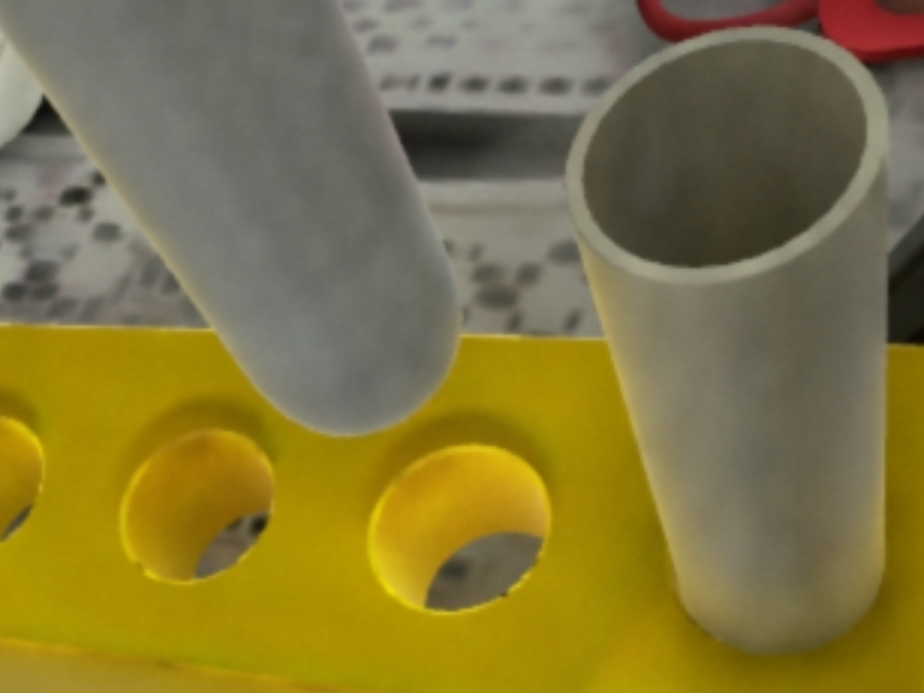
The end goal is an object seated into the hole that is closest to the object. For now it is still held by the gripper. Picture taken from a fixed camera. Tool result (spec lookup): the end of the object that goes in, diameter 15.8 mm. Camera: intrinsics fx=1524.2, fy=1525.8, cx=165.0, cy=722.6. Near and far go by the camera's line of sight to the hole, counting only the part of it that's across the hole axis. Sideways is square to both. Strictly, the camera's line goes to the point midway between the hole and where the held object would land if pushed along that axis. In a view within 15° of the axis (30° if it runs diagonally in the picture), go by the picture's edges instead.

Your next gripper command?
Move the object 1 mm left and 2 mm away from the camera. Then slide it straight in.
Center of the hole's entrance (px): (457, 528)
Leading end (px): (373, 366)
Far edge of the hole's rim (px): (419, 463)
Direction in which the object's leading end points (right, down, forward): [0.42, 0.35, 0.84]
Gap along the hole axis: 31 mm
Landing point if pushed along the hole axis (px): (474, 542)
